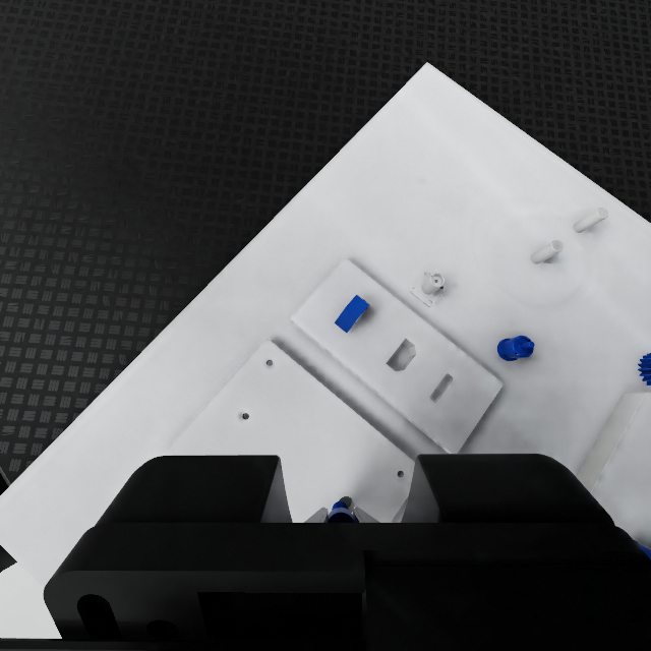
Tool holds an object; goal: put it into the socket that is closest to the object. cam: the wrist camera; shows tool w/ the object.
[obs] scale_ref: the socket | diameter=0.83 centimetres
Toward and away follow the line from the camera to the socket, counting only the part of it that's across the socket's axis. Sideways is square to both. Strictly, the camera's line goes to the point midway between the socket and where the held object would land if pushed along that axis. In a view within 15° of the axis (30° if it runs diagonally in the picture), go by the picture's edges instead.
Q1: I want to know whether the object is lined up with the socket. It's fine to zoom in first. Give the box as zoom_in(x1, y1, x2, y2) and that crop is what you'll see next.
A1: zoom_in(280, 450, 390, 560)
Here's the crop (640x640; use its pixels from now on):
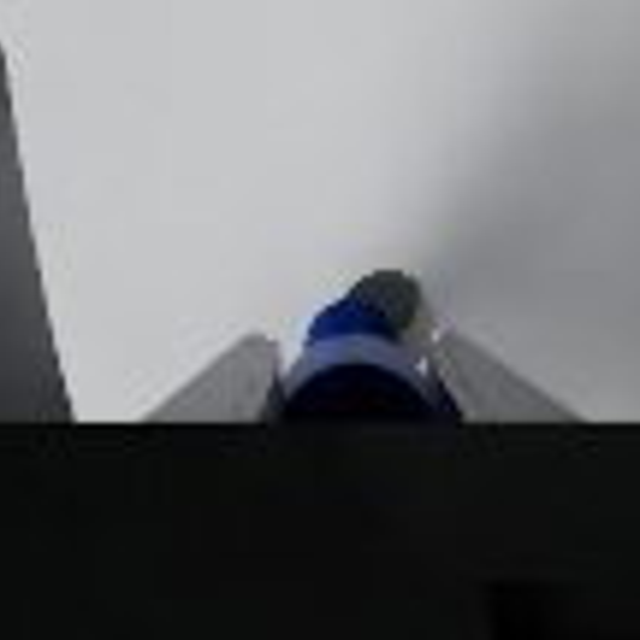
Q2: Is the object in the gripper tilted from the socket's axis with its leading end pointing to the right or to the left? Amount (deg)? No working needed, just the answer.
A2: 4° right
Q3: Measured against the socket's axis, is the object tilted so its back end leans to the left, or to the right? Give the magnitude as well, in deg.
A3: 4° left
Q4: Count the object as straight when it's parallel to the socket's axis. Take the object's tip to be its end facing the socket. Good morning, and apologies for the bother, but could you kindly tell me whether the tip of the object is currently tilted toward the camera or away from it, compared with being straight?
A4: Away
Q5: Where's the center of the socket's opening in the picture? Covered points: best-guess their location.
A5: [387, 323]
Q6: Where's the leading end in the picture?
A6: [350, 347]
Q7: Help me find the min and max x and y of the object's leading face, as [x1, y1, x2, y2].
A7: [303, 296, 398, 399]
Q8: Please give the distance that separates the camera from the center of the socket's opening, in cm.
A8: 19.2 cm
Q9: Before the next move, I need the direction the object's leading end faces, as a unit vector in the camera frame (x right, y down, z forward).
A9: [0.03, 0.25, 0.97]
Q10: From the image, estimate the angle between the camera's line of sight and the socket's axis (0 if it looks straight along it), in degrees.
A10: 18
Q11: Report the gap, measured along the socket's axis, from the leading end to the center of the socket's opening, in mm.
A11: 5.3
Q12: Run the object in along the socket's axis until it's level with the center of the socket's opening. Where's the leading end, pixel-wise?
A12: [343, 328]
